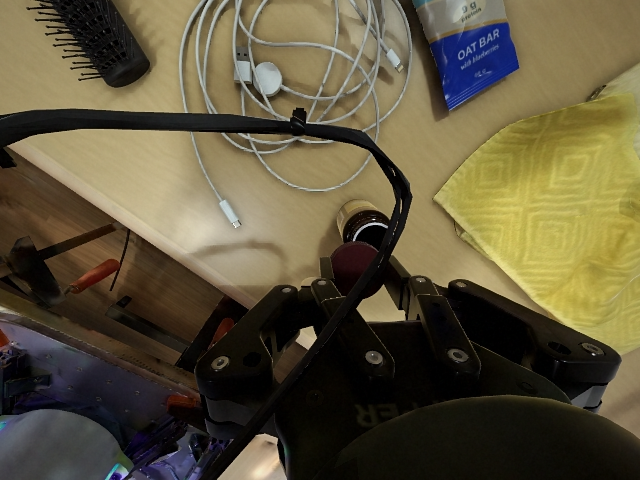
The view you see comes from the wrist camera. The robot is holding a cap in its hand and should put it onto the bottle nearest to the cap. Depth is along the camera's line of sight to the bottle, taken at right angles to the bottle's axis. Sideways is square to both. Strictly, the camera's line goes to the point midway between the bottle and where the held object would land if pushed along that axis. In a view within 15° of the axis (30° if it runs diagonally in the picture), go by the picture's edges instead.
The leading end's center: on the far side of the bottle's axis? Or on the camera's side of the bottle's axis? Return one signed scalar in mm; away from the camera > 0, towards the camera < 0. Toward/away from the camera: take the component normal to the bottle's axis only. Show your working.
Leading end at (355, 268), bottle at (373, 243)
Gap along the axis ≈ 24.9 mm
Pushed straight on, it lands at (350, 255)
Its miss has a component of 0.2 px away from the camera
Scale that way ≈ 1.11 px/mm
Offset = 0.2 / 1.11 = 0.2 mm
=> 0.2

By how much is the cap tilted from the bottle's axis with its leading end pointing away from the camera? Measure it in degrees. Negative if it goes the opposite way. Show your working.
Leading end at (355, 268)
10 mm back along its center line: (357, 273)
If it were straight, that would be at (357, 274)
The difference has a component of 1.3 px towards the camera
At about 1.29 px/mm, that's 1.3 / 1.29 = 1.0 mm
Its back end leans asin(1.0 / 10) = 6° that way, so its leading end points away from the camera
=> 6
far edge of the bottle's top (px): (382, 260)
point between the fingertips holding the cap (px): (355, 267)
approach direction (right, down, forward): [-0.02, -0.33, 0.95]
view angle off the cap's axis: 22 deg
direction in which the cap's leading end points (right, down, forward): [-0.03, -0.21, 0.98]
